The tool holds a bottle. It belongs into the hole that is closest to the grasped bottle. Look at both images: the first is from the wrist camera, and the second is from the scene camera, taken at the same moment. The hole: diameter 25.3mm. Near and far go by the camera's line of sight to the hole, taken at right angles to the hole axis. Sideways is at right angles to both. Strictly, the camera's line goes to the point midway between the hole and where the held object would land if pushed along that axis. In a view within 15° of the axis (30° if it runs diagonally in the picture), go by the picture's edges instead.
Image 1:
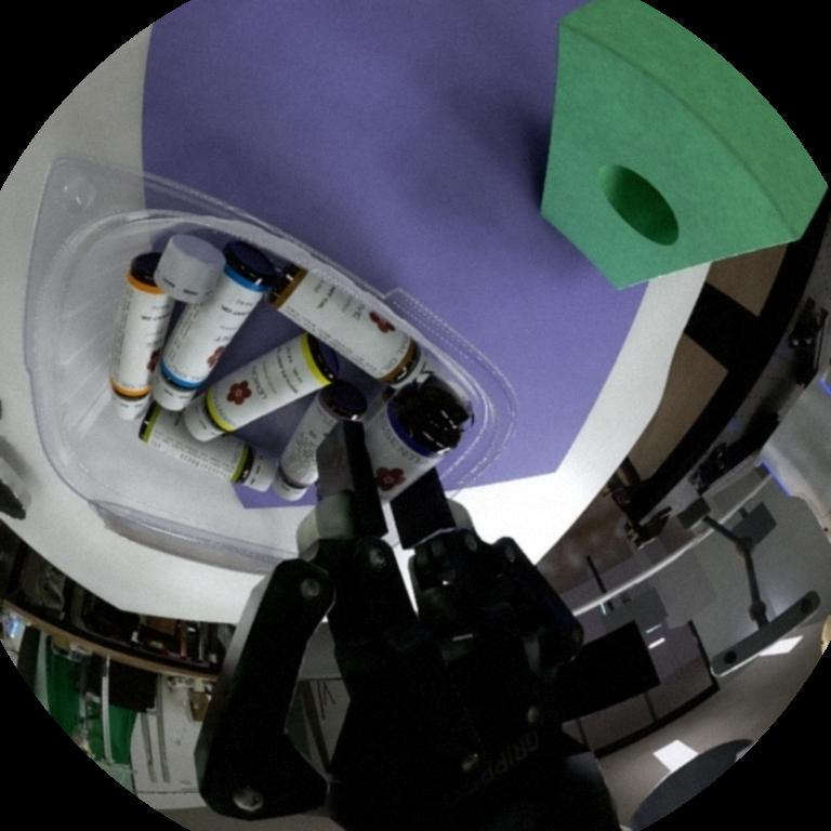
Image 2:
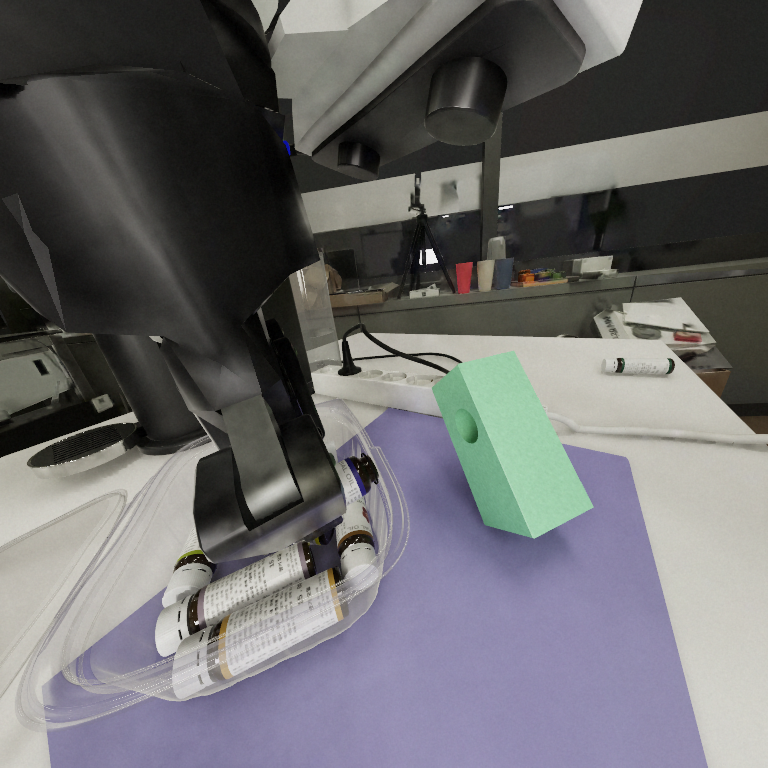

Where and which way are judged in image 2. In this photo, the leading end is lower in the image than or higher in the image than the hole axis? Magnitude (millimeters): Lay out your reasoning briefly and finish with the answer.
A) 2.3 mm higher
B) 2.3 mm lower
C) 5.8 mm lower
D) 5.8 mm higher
Leading end at (372, 466), hole at (465, 425)
Gap along the axis ≈ 71.5 mm
Pushed straight in, it lands at (469, 433)
Its miss has a component of 8.6 px toward the bottom of the picture
Scale that way ≈ 1.48 px/mm
Offset = 8.6 / 1.48 = 5.8 mm
So: C
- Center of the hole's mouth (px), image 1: (637, 205)
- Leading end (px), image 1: (451, 394)
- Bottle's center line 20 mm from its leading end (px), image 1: (409, 435)
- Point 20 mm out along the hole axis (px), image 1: (589, 254)
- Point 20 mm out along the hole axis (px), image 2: (441, 433)
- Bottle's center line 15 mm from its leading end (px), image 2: (350, 478)
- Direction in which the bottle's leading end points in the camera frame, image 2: [0.86, -0.39, 0.34]
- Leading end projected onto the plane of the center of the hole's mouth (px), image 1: (632, 213)
